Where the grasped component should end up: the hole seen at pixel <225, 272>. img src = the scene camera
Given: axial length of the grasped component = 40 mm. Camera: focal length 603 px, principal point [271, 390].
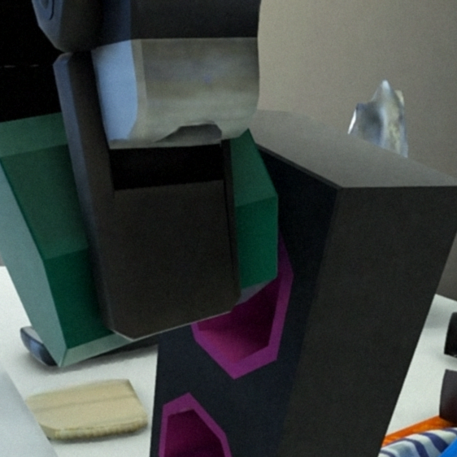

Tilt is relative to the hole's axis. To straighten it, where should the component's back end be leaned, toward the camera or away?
It should be leaned toward the camera.
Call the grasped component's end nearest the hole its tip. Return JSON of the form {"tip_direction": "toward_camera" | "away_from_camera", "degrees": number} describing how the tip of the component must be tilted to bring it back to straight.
{"tip_direction": "away_from_camera", "degrees": 5}
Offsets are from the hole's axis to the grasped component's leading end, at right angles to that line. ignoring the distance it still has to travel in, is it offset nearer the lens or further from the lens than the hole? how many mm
nearer the lens, 18.5 mm
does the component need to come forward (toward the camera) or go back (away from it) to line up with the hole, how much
back, 18.5 mm
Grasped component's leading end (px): [224, 201]
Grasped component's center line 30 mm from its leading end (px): [74, 241]
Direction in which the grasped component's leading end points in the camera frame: [0.83, -0.37, 0.43]
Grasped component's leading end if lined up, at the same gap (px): [186, 276]
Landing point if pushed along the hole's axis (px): [267, 200]
